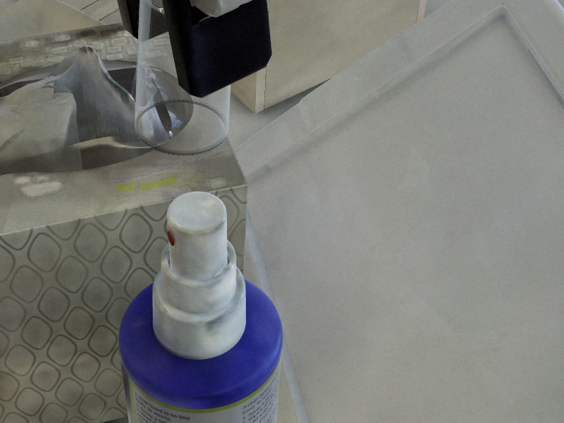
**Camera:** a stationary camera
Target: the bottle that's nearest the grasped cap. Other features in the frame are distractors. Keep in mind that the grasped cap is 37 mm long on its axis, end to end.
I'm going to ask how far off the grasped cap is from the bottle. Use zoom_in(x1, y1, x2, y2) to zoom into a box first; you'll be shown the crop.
zoom_in(60, 40, 310, 290)
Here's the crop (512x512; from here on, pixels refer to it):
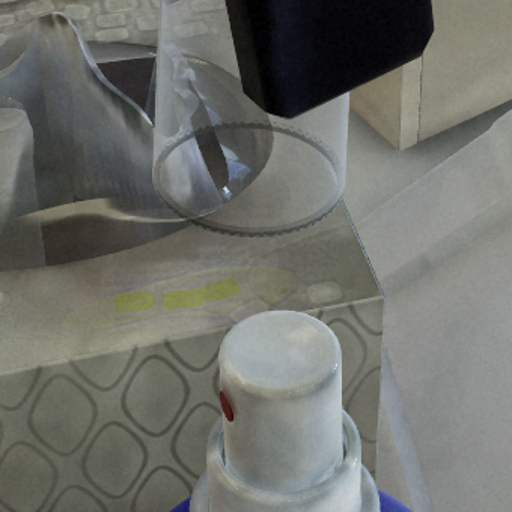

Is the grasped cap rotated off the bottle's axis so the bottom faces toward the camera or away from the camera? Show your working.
If it were straight, the grasped cap would be seen about 49° from end-on
It's seen about 54° from end-on
Its tail end leans 54 - 49 = 5° away from the camera, so its bottom points toward the camera
=> Toward

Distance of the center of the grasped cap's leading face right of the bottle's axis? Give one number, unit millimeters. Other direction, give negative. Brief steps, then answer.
Bottom at x=249, y=178, bottle at x=280, y=349
Gap along the axis ≈ 29.6 mm
Pushed straight on, it lands at x=257, y=349
Its miss has a component of 22.9 px left
Scale that way ≈ 7.67 px/mm
Offset = 22.9 / 7.67 = 3.0 mm
=> -3.0

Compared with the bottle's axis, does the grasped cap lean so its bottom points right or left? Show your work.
Bottom at x=249, y=178
10 mm back along its center line: x=252, y=110
If it were straight, that would be at x=246, y=114
The difference has a component of 6.2 px right
At about 8.58 px/mm, that's 6.2 / 8.58 = 0.7 mm
Its tail end leans asin(0.7 / 10) = 4° that way, so its bottom points left
=> Left
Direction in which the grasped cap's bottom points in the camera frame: [-0.10, 0.75, 0.65]
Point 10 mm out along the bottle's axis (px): x=278, y=294
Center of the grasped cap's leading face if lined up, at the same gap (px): x=274, y=178
